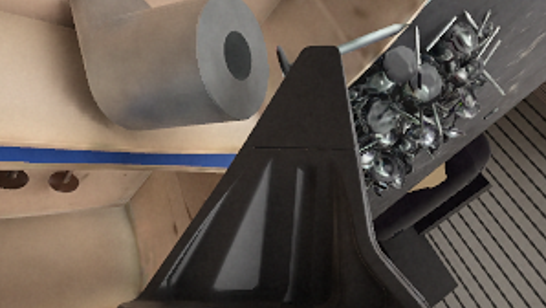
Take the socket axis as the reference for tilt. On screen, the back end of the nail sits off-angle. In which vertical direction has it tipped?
Up
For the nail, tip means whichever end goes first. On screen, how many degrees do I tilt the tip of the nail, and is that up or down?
11.8°, up
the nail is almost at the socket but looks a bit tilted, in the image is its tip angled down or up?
its tip is angled down.
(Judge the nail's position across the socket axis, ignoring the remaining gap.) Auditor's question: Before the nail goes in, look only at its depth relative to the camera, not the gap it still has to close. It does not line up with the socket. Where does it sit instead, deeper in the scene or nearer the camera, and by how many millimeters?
Nearer the camera, 8.6 mm
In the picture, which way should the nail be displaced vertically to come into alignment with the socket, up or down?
Up
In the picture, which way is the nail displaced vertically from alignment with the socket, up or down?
Down
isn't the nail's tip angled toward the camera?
yes
